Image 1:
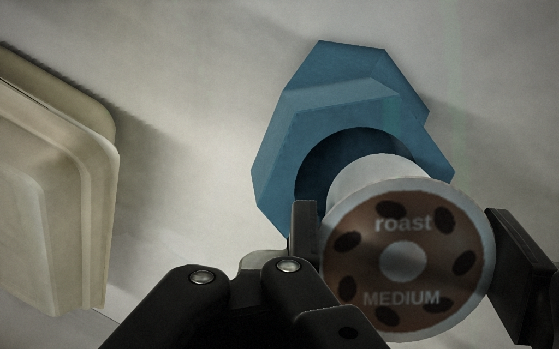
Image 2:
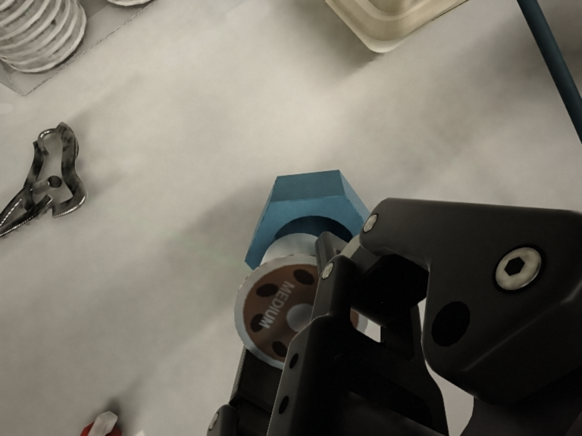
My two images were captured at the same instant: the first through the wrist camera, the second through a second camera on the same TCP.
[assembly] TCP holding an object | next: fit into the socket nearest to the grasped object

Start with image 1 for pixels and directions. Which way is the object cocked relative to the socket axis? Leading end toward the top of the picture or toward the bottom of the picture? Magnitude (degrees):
up, 1.6°

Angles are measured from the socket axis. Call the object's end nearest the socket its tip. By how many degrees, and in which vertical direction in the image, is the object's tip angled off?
1.6° up

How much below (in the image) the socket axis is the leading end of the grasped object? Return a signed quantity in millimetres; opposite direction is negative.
3.8

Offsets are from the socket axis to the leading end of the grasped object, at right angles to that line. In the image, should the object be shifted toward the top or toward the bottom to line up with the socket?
Toward the top

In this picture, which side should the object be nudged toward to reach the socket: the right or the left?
It should be nudged toward the left.

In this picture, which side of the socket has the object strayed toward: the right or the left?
It has strayed toward the right.
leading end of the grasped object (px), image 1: [379, 202]
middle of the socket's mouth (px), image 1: [357, 189]
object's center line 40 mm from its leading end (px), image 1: [399, 257]
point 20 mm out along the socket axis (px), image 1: [372, 210]
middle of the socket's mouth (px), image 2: [313, 256]
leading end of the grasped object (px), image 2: [299, 266]
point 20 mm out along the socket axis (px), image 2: [313, 278]
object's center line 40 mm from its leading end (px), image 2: [300, 310]
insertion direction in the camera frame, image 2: [0.05, -0.41, 0.91]
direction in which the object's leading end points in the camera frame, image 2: [0.01, -0.30, 0.95]
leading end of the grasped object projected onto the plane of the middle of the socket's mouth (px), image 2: [299, 262]
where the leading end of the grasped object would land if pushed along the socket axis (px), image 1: [376, 199]

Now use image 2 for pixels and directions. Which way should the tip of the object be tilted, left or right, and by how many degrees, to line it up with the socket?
Right, 2.3 degrees
